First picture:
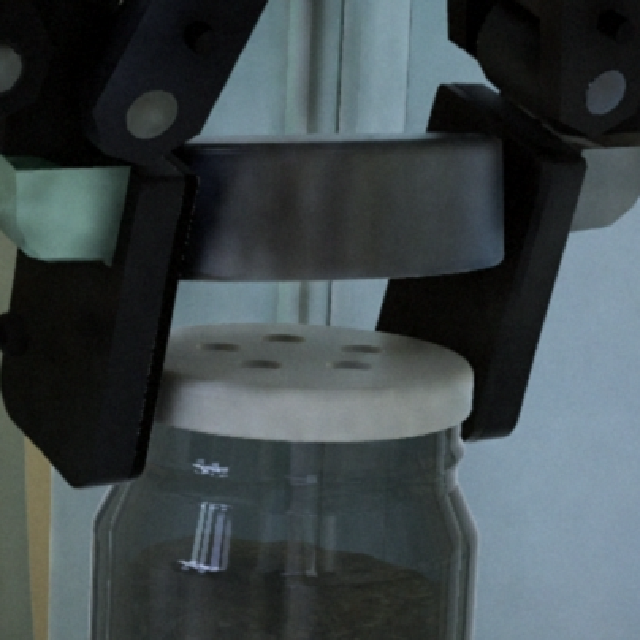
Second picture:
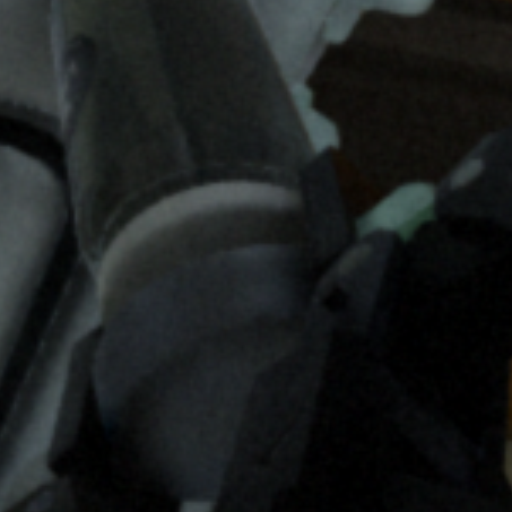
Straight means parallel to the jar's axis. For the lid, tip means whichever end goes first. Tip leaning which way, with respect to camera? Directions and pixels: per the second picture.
Toward the camera.
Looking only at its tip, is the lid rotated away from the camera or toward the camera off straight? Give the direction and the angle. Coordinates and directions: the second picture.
Toward the camera, 5°
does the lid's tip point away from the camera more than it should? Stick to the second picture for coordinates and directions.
no
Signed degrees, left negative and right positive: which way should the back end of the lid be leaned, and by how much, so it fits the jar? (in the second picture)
-3°
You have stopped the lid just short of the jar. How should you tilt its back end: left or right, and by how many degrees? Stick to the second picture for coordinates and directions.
Left, 3°
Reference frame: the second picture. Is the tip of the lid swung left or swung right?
It's swung left.
